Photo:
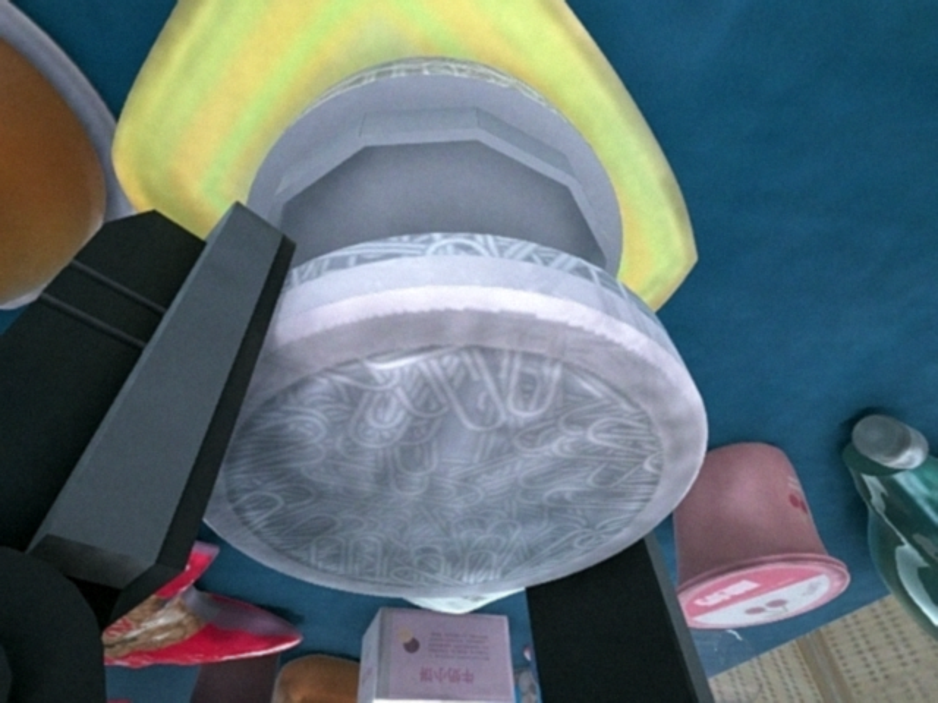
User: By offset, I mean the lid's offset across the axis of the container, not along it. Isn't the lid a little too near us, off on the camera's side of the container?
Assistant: No
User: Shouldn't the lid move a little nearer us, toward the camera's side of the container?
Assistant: Yes
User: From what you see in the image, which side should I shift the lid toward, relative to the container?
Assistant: The left
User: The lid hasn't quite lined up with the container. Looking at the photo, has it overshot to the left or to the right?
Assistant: It has overshot to the right.
